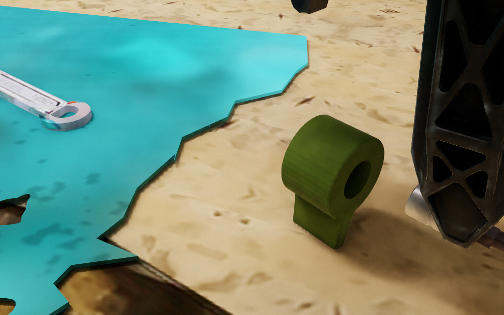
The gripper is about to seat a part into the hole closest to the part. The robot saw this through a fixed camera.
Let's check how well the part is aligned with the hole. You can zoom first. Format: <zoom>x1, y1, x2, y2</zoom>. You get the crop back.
<zoom>224, 35, 504, 315</zoom>
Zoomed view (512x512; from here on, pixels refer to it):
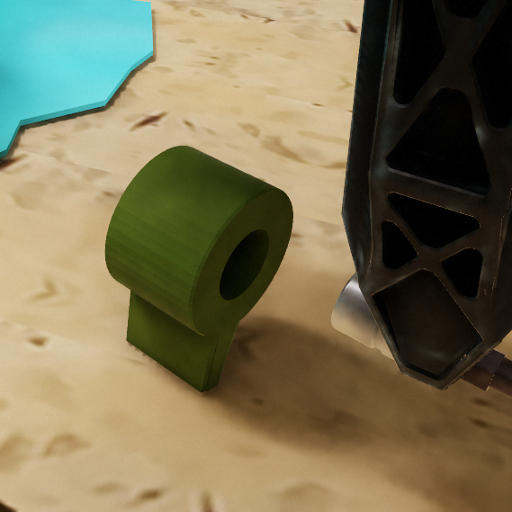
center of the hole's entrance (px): [244, 265]
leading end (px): [347, 296]
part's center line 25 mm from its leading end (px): [493, 370]
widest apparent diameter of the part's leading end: 67 px
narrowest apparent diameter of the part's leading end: 16 px
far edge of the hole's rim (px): [259, 272]
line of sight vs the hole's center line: 66.1°
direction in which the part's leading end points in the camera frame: [-0.73, -0.42, 0.54]
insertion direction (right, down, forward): [-0.68, -0.43, 0.60]
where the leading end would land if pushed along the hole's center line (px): [248, 243]
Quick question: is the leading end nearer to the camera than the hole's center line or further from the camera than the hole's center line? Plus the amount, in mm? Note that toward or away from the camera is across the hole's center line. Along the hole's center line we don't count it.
nearer, 3.2 mm
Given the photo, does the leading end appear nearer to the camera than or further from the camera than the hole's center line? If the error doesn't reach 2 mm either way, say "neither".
nearer
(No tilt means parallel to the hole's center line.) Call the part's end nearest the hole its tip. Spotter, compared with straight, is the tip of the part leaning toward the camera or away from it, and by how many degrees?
Toward the camera, 4.4°
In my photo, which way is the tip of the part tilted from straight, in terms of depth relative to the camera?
Toward the camera
